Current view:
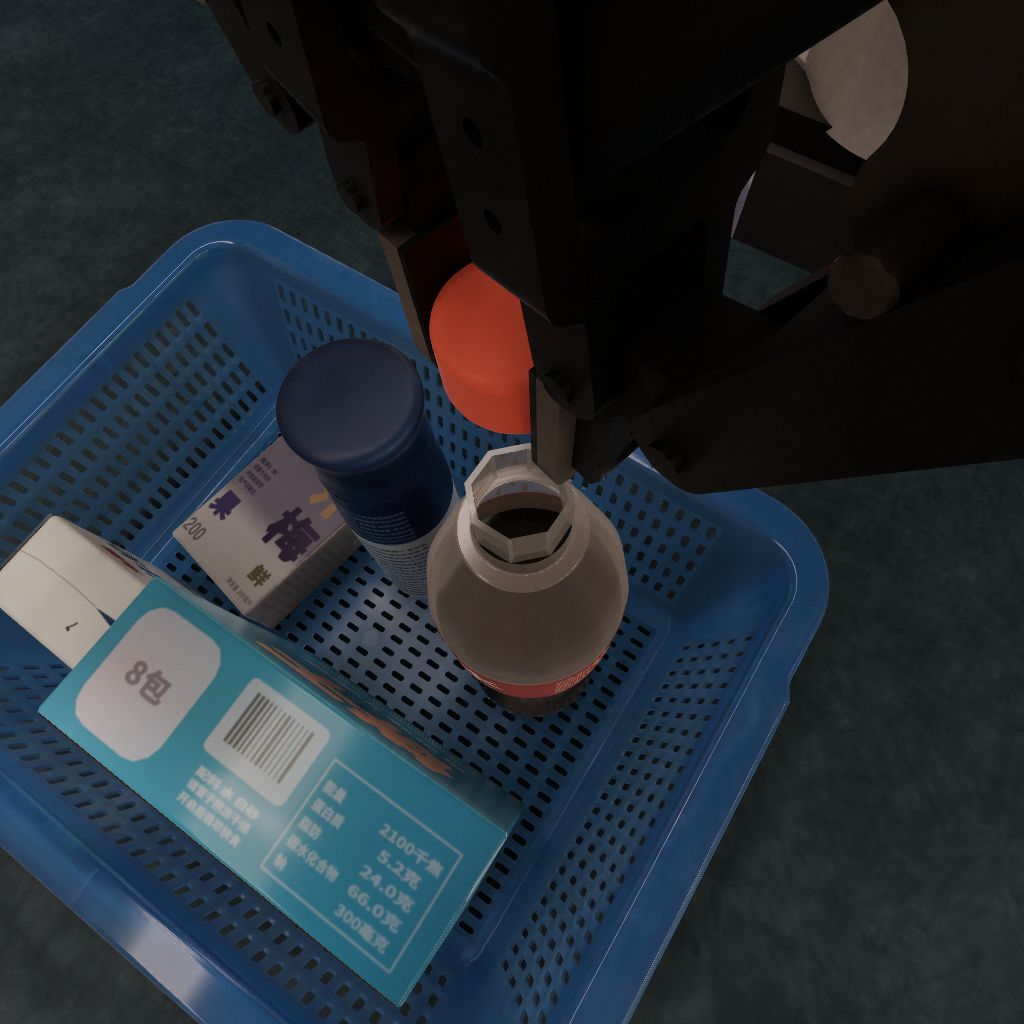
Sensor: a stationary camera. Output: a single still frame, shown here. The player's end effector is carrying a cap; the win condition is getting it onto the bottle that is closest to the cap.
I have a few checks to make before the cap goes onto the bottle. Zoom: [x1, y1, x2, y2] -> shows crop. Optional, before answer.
[300, 290, 700, 690]
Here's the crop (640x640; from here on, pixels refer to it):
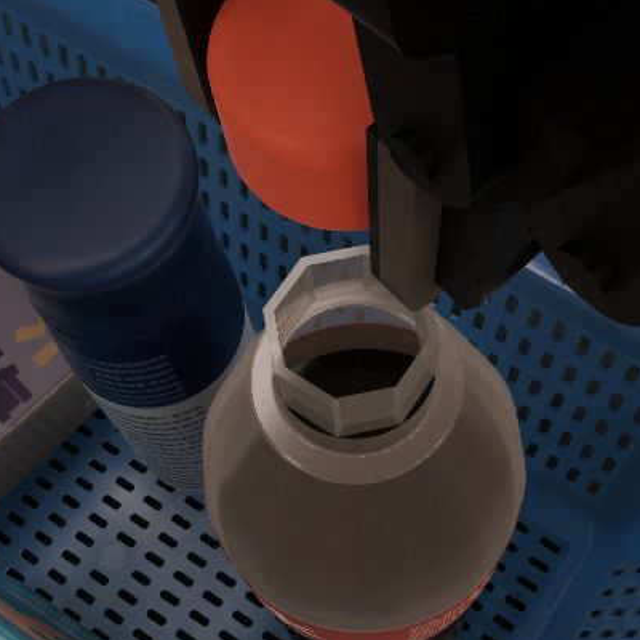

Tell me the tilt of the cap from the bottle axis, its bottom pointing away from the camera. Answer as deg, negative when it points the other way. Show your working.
If it were straight, the cap would be seen about 32° from end-on
It's seen about 33° from end-on
Its top leans 33 - 32 = 1° farther from the camera, so its bottom points closer to the camera
So: -1

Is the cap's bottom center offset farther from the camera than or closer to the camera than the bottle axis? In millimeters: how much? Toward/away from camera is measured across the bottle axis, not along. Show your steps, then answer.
Bottom at (349, 126), bottle at (350, 324)
Gap along the axis ≈ 22.3 mm
Pushed straight on, it lands at (354, 214)
Its miss has a component of 109.2 px farther from the camera
Scale that way ≈ 6.65 px/mm
Offset = 109.2 / 6.65 = 16.4 mm
So: farther, 16.4 mm
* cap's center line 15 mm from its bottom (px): (342, 50)
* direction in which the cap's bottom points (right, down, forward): [0.06, 0.35, 0.93]
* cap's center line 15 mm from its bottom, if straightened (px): (344, 50)
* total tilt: 1°
